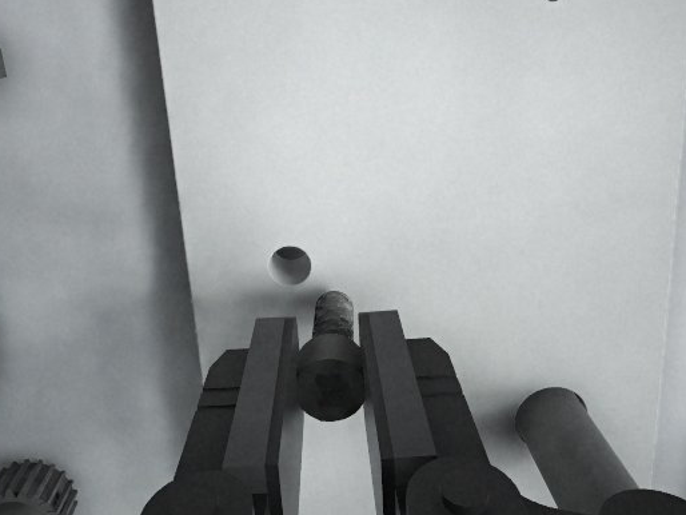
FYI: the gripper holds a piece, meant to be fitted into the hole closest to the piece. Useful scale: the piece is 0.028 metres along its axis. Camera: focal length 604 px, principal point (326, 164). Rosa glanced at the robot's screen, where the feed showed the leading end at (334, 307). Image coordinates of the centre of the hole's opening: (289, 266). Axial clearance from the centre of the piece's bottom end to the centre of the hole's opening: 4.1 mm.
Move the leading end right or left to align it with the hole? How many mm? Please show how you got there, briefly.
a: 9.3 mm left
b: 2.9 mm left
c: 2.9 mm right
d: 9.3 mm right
Leading end at (334, 307), hole at (289, 266)
Gap along the axis ≈ 4.1 mm
Pushed straight in, it lands at (333, 298)
Its miss has a component of 43.2 px right
Scale that way ≈ 4.66 px/mm
Offset = 43.2 / 4.66 = 9.3 mm
Final answer: a
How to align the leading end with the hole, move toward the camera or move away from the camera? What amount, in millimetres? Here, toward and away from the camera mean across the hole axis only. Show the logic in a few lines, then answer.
Leading end at (334, 307), hole at (289, 266)
Gap along the axis ≈ 4.1 mm
Pushed straight in, it lands at (333, 298)
Its miss has a component of 32.9 px away from the camera
Scale that way ≈ 4.27 px/mm
Offset = 32.9 / 4.27 = 7.7 mm
Final answer: 7.7 mm toward
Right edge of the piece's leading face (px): (353, 307)
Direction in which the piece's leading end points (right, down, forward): [0.04, -0.27, 0.96]
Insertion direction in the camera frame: [-0.03, -0.25, 0.97]
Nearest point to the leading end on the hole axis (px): (289, 274)
